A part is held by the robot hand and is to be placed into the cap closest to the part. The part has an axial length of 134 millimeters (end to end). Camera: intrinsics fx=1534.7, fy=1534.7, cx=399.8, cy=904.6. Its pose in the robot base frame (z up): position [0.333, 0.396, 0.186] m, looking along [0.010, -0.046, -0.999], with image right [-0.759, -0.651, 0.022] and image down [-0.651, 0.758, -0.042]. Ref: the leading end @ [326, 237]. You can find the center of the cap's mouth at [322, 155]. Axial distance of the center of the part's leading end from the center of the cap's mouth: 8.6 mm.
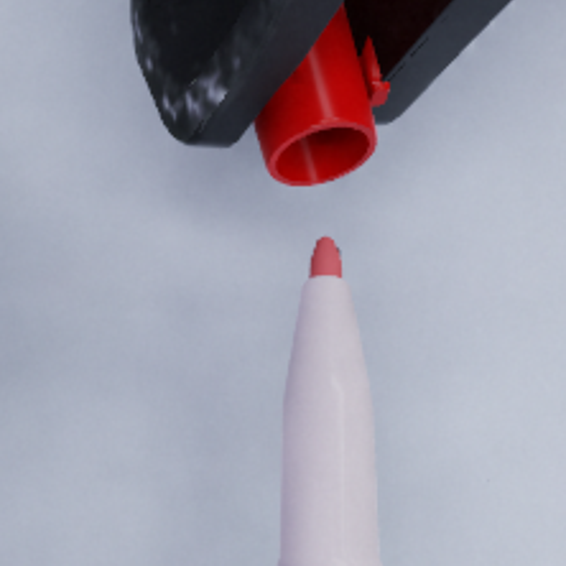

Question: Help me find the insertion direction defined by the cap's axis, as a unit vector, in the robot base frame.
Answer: [0.83, -0.56, 0.02]
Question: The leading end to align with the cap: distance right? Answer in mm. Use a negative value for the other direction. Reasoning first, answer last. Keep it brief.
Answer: Leading end at [326, 237], cap at [322, 155]
Gap along the axis ≈ 8.6 mm
Pushed straight in, it lands at [300, 145]
Its miss has a component of 18.4 px left
Scale that way ≈ 11.15 px/mm
Offset = 18.4 / 11.15 = 1.7 mm
Answer: 1.7
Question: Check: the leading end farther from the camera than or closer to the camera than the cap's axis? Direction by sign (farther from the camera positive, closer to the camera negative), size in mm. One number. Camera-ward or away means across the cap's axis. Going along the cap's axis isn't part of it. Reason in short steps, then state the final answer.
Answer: Leading end at [326, 237], cap at [322, 155]
Gap along the axis ≈ 8.6 mm
Pushed straight in, it lands at [300, 145]
Its miss has a component of 16.1 px closer to the camera
Scale that way ≈ 5.64 px/mm
Offset = 16.1 / 5.64 = 2.9 mm
Answer: -2.9
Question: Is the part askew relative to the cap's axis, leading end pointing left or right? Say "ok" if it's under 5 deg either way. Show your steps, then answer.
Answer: Leading end at [326, 237]
20 mm back along its center line: [328, 461]
If it were straight, that would be at [384, 453]
The difference has a component of 56.1 px left
At about 11.28 px/mm, that's 56.1 / 11.28 = 5.0 mm
Its back end leans asin(5.0 / 20) = 14° that way, so its leading end points right
Answer: Right
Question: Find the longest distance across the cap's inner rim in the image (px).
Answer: 97
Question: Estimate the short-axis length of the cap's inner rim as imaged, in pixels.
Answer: 48
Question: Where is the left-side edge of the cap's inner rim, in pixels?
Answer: [276, 169]
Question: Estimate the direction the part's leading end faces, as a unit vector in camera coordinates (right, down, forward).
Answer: [-0.01, -1.00, 0.01]
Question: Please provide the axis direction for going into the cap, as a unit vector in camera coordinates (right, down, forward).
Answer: [-0.26, -0.97, 0.02]
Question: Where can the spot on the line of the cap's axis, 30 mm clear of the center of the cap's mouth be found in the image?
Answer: [409, 472]
